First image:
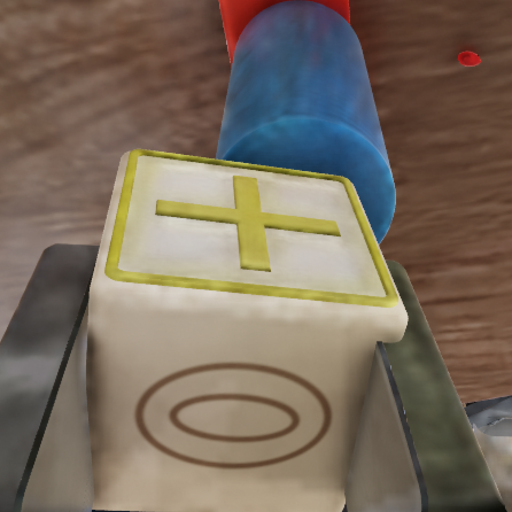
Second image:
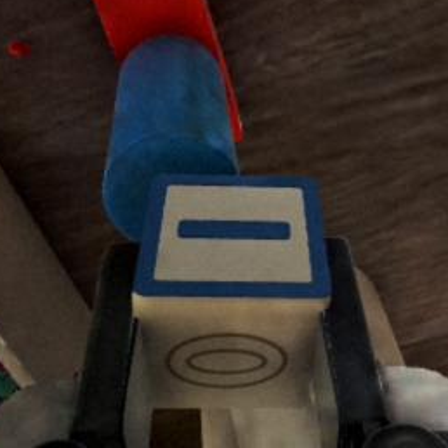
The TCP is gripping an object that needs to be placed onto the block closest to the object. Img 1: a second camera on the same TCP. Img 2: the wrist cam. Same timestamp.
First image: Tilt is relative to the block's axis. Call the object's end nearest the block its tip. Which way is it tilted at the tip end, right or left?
left

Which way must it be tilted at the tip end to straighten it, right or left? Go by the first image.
right

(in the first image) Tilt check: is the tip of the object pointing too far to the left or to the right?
left

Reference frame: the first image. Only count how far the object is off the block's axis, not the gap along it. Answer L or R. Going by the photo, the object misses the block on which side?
L

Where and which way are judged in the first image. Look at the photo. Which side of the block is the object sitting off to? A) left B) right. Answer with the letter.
A

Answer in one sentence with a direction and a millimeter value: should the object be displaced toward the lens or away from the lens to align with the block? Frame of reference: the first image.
It should be displaced 0.6 mm away from the lens.

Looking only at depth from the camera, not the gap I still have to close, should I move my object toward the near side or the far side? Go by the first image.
Toward the far side.

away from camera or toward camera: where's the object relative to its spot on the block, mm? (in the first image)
toward camera, 0.6 mm

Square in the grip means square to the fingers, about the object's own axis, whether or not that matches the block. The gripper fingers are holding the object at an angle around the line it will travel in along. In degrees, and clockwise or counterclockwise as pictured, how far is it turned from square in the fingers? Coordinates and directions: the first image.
5 degrees, clockwise

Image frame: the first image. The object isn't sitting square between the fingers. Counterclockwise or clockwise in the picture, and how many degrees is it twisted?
Clockwise, 5°

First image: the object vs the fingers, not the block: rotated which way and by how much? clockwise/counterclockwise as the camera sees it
clockwise, 5°

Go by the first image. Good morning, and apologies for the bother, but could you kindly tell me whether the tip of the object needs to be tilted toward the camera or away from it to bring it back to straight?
Toward
